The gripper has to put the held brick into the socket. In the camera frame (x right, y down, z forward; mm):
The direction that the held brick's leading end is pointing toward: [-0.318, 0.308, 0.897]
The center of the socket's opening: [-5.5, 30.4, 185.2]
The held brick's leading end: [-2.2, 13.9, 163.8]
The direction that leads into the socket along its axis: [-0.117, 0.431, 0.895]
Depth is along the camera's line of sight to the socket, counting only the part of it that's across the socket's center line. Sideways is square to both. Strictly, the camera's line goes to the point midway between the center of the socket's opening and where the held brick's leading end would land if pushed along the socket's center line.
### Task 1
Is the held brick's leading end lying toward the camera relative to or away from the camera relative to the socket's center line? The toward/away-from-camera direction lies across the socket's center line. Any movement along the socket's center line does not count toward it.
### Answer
away
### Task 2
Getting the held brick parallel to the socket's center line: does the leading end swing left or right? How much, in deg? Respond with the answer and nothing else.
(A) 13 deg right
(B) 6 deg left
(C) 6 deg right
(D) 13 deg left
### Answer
A
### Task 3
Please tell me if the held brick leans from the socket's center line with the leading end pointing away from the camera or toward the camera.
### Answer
away
